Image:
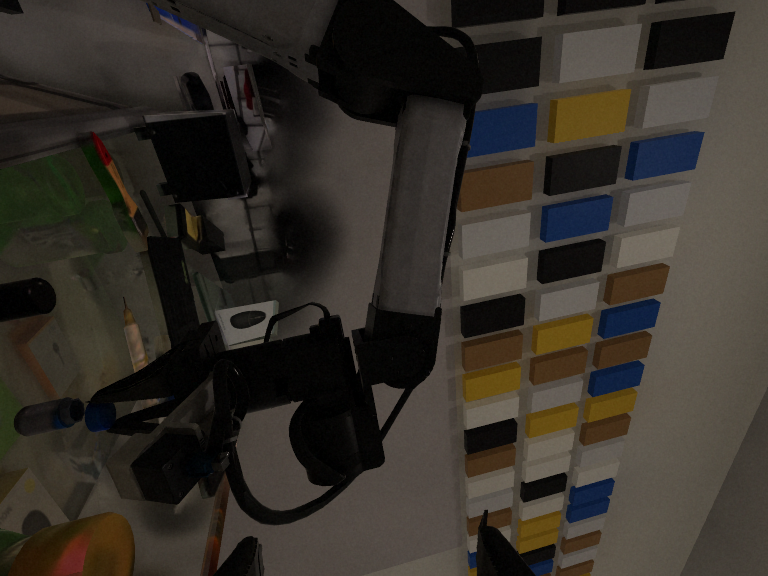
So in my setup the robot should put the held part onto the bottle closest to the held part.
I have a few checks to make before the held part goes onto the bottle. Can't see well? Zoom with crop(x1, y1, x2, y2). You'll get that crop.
crop(30, 350, 130, 450)
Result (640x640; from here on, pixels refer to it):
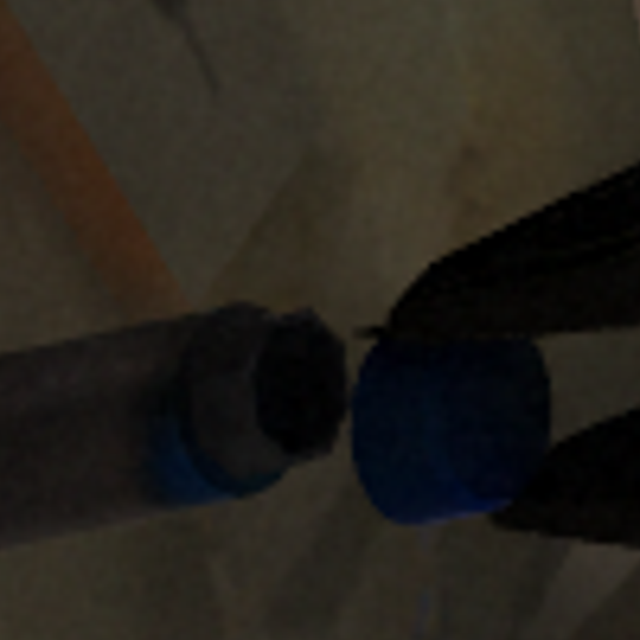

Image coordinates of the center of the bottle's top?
(299, 387)

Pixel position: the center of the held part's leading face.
(416, 422)

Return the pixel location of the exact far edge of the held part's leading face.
(478, 407)

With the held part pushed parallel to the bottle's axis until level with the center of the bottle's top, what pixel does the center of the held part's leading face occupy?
(278, 454)

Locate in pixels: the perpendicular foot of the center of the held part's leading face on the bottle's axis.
(435, 357)

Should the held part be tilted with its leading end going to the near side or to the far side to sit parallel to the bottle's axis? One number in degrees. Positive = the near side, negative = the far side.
0

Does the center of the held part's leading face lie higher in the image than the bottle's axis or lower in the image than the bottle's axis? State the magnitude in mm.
Lower, 7.8 mm

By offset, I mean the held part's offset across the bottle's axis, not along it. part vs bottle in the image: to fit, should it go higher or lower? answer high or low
high

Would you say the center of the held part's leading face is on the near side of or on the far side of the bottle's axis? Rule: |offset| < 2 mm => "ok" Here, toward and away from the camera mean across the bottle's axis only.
Near side
